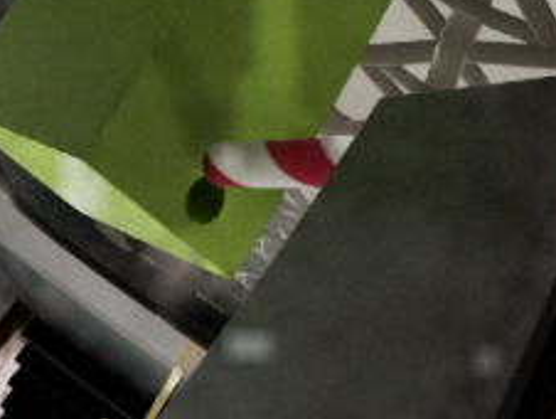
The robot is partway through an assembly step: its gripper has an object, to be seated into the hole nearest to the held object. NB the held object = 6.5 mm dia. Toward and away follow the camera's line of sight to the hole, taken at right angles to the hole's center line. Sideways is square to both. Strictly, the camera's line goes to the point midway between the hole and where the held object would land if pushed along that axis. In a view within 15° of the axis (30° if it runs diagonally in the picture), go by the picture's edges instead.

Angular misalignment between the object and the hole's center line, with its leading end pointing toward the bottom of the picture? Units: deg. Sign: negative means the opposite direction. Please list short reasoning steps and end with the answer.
Leading end at x=220, y=164
10 mm back along its center line: x=265, y=163
If it were straight, that would be at x=268, y=179
The difference has a component of 13.7 px toward the top of the picture
At about 7.24 px/mm, that's 13.7 / 7.24 = 1.9 mm
Its back end leans asin(1.9 / 10) = 11° that way, so its leading end points toward the bottom of the picture
Answer: 11

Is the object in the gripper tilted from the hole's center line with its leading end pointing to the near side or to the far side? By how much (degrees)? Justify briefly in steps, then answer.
Leading end at x=220, y=164
10 mm back along its center line: x=265, y=163
If it were straight, that would be at x=268, y=179
The difference has a component of 6.5 px to the near side
At about 4.99 px/mm, that's 6.5 / 4.99 = 1.3 mm
Its back end leans asin(1.3 / 10) = 7° that way, so its leading end points to the far side
Answer: far side, 7 deg
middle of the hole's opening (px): x=205, y=199
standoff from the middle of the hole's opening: 1.7 mm
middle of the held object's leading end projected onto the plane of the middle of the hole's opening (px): x=212, y=162
